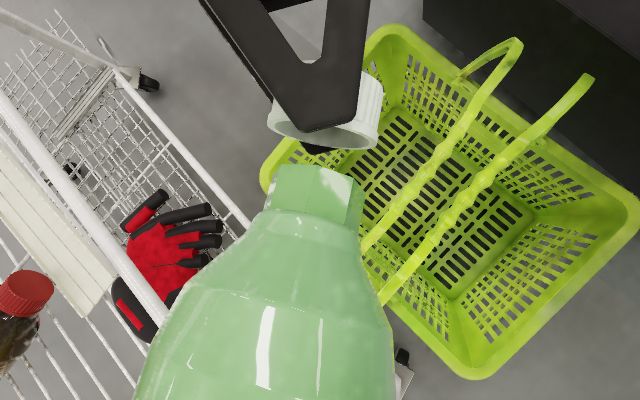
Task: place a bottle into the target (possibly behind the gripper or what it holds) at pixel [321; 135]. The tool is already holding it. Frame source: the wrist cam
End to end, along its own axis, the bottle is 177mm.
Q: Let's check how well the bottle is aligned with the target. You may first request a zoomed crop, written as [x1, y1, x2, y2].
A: [110, 20, 490, 400]
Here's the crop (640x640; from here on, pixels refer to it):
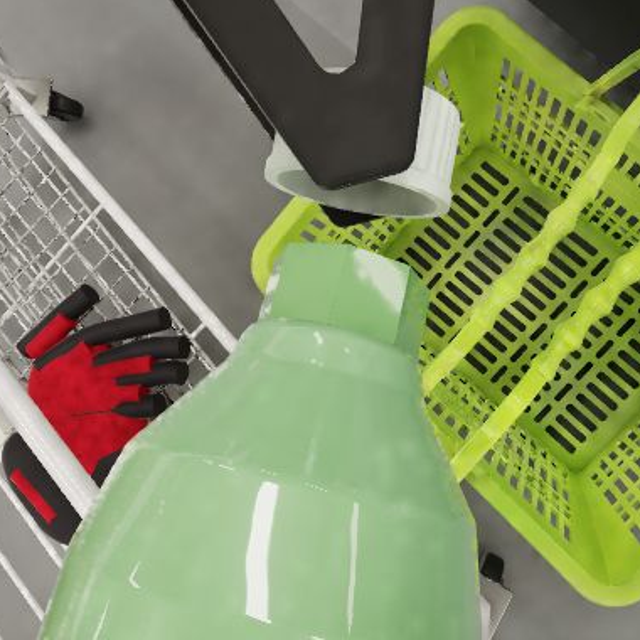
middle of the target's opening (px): [356, 193]
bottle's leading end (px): [351, 276]
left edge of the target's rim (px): [275, 179]
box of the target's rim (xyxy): [276, 169, 437, 213]
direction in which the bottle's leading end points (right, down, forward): [0.22, -0.93, 0.30]
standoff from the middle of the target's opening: 14.4 mm
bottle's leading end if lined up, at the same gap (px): [342, 275]
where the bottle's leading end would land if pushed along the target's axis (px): [366, 192]
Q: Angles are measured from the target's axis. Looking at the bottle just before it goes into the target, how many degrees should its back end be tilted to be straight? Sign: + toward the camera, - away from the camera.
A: -16.2°
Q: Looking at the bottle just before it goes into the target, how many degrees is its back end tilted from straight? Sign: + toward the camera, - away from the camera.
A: +16.2°
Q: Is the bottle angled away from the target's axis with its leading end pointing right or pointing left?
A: right
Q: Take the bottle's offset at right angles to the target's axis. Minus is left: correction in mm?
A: -1.6 mm
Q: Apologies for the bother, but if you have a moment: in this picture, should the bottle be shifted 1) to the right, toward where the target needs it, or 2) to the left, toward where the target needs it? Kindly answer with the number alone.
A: 2
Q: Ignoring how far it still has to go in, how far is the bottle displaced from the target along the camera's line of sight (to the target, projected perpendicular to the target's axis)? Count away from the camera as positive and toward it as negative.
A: -3.0 mm
